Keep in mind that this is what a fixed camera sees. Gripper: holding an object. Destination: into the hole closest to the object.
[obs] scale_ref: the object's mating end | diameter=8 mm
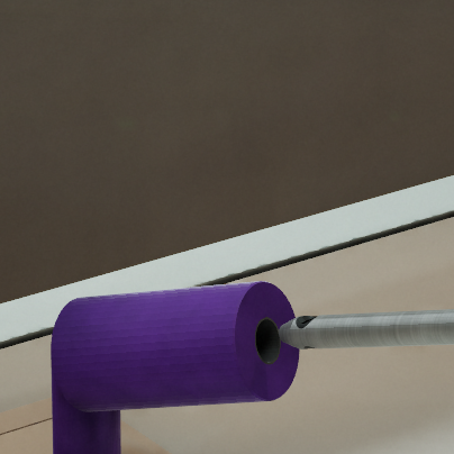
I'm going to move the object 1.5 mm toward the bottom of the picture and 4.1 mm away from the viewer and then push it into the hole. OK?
Not yet. Swing the object's back end 15° away from the viewer, pivoting on its leading end. Then make that move, and push it straight in.
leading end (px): (284, 333)
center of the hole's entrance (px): (267, 340)
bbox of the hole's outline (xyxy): [255, 319, 279, 362]
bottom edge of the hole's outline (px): (269, 362)
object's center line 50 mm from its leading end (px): (433, 327)
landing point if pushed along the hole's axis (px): (258, 335)
